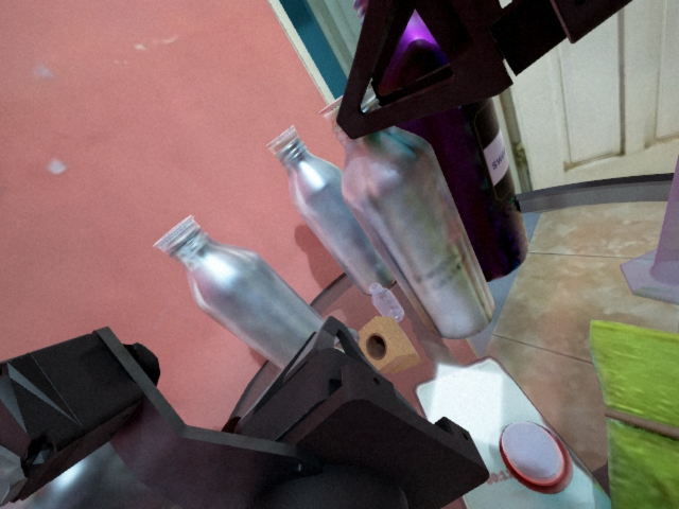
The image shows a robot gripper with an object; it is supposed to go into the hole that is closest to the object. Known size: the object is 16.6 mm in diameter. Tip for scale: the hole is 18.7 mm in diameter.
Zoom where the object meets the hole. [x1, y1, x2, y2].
[320, 280, 430, 390]
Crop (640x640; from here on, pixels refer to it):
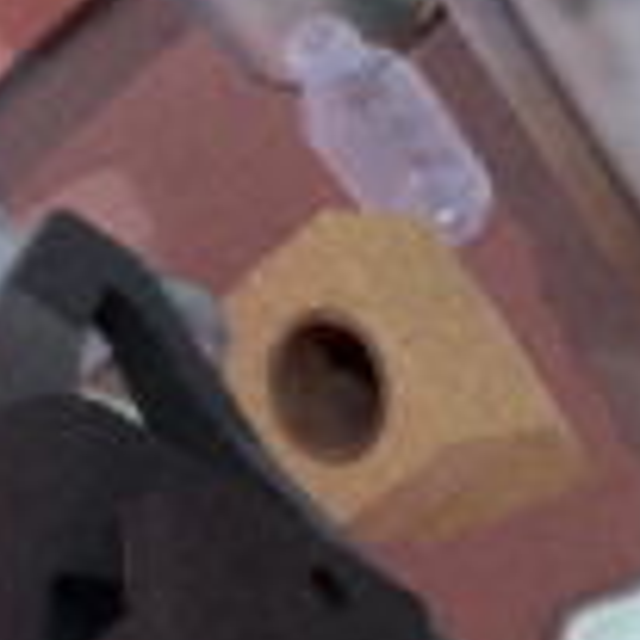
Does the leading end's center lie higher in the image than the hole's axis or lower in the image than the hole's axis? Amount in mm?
higher, 7 mm
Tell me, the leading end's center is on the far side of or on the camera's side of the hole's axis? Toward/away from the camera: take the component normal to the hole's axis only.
camera's side
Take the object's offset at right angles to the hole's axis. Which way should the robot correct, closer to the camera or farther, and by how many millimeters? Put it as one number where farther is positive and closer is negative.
+3 mm
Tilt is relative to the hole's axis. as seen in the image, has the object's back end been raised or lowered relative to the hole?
it's been raised.
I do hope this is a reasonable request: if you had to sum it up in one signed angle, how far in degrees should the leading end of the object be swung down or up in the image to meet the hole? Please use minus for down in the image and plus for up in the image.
+14°
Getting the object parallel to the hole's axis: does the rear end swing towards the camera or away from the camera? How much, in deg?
away, 5 degrees
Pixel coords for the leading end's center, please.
(178, 349)
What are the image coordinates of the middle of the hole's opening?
(326, 385)
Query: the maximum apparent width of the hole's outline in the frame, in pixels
133 px
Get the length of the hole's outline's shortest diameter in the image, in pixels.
101 px
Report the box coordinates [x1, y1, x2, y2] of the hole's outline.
[276, 320, 378, 451]
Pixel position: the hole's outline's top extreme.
(317, 320)
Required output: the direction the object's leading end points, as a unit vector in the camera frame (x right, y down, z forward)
[0.62, 0.43, 0.65]
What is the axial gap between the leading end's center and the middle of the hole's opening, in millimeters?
35 mm
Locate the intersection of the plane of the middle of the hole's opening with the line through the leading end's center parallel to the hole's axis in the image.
(334, 338)
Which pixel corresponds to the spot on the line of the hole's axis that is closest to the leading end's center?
(169, 403)
